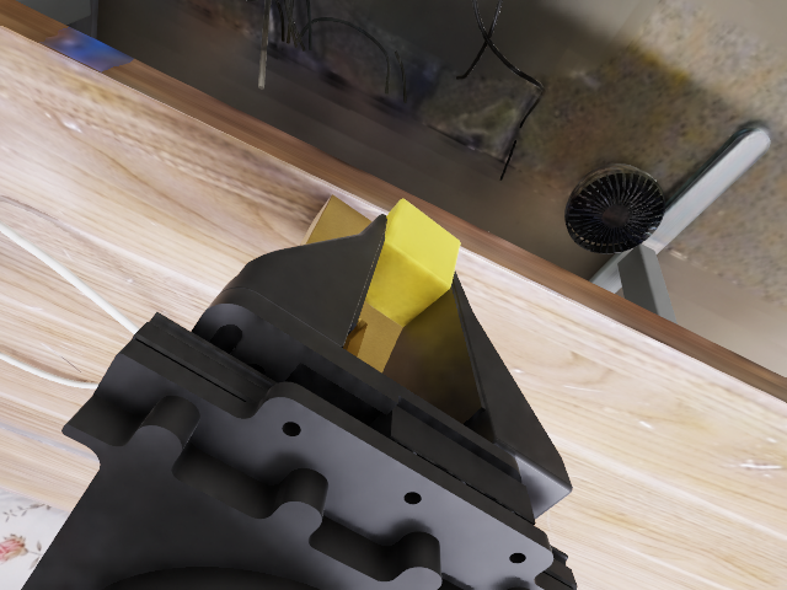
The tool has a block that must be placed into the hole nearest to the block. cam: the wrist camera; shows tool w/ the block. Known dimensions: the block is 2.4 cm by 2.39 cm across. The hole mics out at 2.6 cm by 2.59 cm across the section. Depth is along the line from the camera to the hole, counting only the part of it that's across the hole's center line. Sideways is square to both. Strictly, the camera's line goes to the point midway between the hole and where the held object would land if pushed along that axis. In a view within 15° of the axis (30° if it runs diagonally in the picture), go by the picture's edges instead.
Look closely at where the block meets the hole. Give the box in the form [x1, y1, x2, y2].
[200, 210, 440, 450]
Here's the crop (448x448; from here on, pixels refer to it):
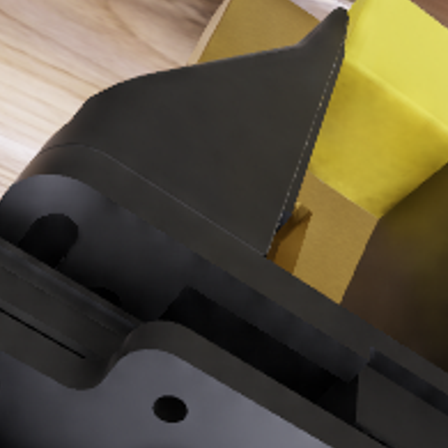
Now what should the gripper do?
Turn the block 3.0° counterclockwise, as seen from its back end. Shift the block 6.6 mm away from the camera. Then push it straight in.
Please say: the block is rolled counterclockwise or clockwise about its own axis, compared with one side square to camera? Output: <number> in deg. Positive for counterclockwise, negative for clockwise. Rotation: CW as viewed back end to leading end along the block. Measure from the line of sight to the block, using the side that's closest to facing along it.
15.7
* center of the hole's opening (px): (247, 224)
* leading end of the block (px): (339, 138)
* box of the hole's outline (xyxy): [173, 150, 312, 303]
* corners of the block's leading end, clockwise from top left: (302, 60), (406, 134), (379, 223), (262, 143)
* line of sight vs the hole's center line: 41.5°
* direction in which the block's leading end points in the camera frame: [-0.56, 0.53, 0.64]
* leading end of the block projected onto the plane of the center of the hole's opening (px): (232, 244)
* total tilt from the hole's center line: 0.7°
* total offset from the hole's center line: 6.6 mm
